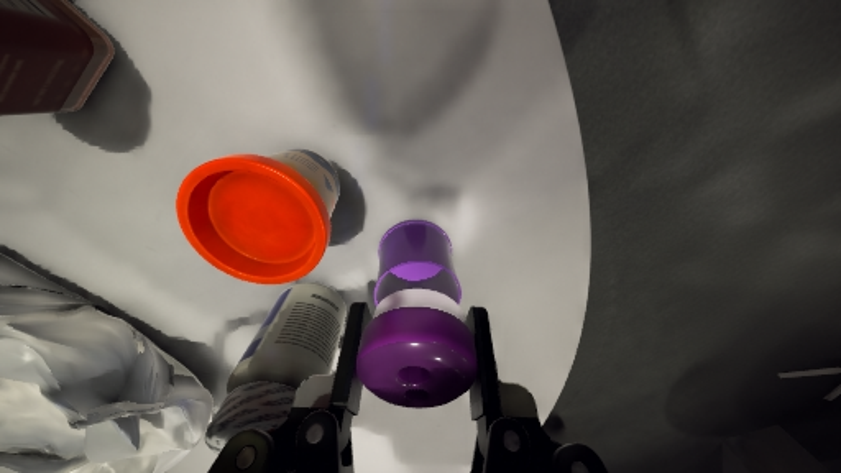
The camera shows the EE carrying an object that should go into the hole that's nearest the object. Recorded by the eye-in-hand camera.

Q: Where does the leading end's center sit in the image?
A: (418, 320)
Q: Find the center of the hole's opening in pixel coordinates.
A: (418, 297)
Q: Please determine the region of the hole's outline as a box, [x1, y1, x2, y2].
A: [376, 263, 458, 326]
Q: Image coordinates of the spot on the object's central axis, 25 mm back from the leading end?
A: (416, 376)
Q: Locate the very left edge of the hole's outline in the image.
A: (376, 299)
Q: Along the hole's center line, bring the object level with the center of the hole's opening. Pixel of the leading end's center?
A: (417, 296)
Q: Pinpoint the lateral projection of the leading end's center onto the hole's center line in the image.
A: (419, 320)
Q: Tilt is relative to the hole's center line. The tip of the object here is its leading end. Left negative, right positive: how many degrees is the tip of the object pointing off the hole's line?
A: 5°
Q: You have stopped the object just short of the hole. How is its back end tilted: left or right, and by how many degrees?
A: Left, 5°
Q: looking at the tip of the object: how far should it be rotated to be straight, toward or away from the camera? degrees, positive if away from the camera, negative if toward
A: +5°
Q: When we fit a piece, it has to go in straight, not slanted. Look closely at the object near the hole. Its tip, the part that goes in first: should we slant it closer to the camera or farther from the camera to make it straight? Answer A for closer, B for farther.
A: B
